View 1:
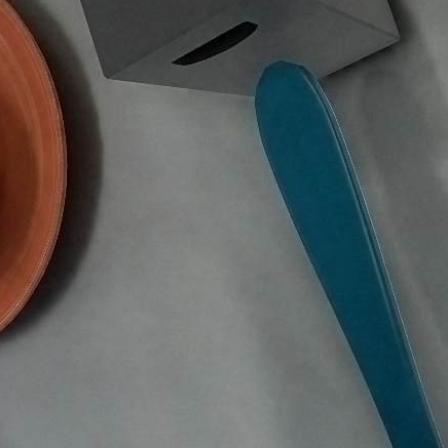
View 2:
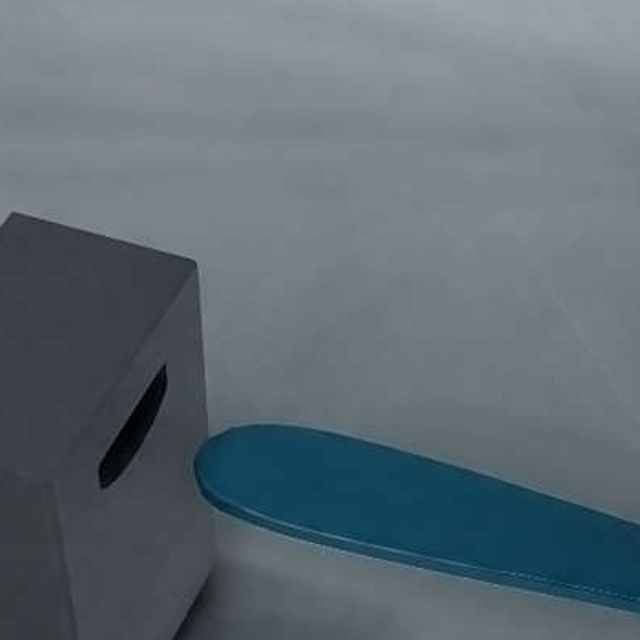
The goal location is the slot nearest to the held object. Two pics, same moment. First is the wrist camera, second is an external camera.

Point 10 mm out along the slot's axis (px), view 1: (239, 109)
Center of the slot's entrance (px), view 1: (218, 45)
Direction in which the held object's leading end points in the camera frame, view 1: [-0.37, -0.93, 0.04]
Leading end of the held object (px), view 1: (275, 65)
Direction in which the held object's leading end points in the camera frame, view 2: [-0.94, -0.27, 0.22]
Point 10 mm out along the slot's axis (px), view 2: (234, 462)
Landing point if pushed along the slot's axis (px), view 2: (159, 445)
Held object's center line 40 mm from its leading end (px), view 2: (609, 578)
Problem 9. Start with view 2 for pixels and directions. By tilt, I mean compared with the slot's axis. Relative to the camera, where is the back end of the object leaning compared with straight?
Away from the camera
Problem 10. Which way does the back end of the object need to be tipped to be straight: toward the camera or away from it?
The back end needs to be tipped toward the camera.
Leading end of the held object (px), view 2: (199, 457)
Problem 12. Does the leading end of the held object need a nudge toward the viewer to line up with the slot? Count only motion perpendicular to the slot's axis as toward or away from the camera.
Yes
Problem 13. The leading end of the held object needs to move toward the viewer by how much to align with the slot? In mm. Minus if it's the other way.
+7.7
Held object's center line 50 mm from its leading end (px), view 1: (398, 373)
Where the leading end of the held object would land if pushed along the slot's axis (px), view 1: (266, 39)
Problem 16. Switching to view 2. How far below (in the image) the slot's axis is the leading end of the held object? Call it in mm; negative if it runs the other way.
+0.5
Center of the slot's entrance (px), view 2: (134, 432)
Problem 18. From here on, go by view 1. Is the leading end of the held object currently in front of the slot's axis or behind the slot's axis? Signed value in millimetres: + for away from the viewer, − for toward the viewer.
+3.1
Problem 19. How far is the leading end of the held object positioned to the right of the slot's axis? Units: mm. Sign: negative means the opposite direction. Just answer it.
+7.0
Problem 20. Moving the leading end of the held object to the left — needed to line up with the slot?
Yes
